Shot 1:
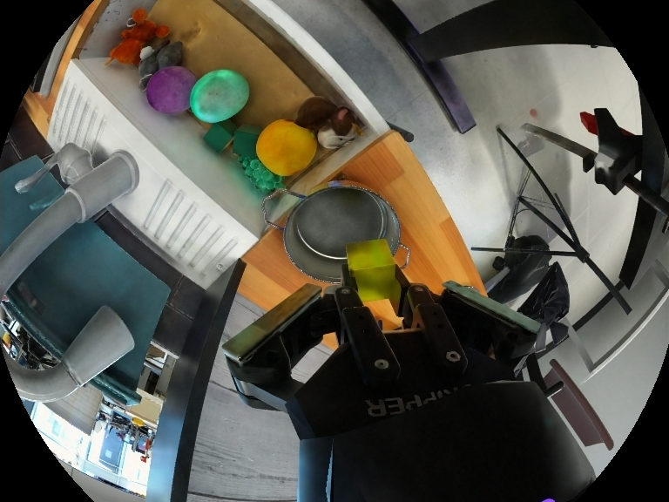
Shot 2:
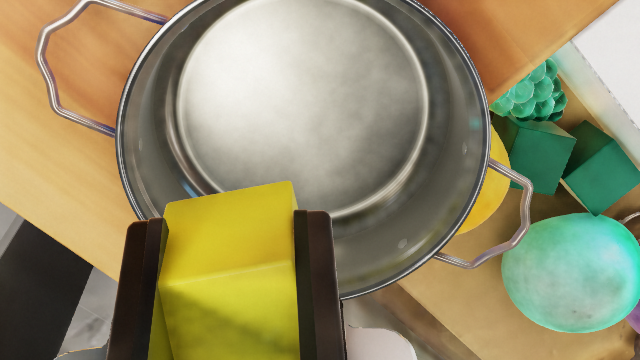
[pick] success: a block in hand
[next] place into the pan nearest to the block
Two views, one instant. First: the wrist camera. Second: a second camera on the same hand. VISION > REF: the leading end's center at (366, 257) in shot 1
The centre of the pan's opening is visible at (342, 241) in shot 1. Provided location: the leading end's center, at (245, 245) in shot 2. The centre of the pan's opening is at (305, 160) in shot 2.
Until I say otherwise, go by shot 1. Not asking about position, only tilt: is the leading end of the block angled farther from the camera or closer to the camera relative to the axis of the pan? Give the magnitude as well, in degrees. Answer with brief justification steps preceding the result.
If it were straight, the block would be seen about 40° from end-on
It's seen about 39° from end-on
Its rear end leans 40 - 39 = 1° closer to the camera, so its leading end points farther from the camera
So: 1° farther

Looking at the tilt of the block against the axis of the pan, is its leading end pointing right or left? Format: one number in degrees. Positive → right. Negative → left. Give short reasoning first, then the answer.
Leading end at (366, 257)
20 mm back along its center line: (371, 276)
If it were straight, that would be at (371, 276)
The difference has a component of 0.3 px right
At about 1.5 px/mm, that's 0.3 / 1.5 = 0.2 mm
Its rear end leans asin(0.2 / 20) = 1° that way, so its leading end points left
So: -1

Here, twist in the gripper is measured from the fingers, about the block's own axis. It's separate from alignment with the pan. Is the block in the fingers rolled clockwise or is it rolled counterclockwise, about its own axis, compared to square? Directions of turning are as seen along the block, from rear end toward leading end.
counterclockwise
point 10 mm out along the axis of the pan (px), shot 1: (343, 248)
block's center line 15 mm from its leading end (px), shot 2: (241, 287)
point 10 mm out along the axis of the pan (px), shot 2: (306, 179)
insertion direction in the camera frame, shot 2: [-0.05, -0.49, 0.87]
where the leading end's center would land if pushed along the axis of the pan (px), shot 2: (251, 182)
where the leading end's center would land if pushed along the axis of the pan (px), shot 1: (361, 235)

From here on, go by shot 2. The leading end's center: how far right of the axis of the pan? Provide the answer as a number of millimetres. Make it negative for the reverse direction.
-14.5

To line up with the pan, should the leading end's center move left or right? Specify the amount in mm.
14.5 mm right

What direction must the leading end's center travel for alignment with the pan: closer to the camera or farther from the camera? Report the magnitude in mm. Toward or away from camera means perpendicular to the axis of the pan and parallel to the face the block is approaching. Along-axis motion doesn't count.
7.1 mm closer

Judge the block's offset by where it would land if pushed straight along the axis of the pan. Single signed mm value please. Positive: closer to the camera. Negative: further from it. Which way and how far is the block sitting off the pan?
-7.1
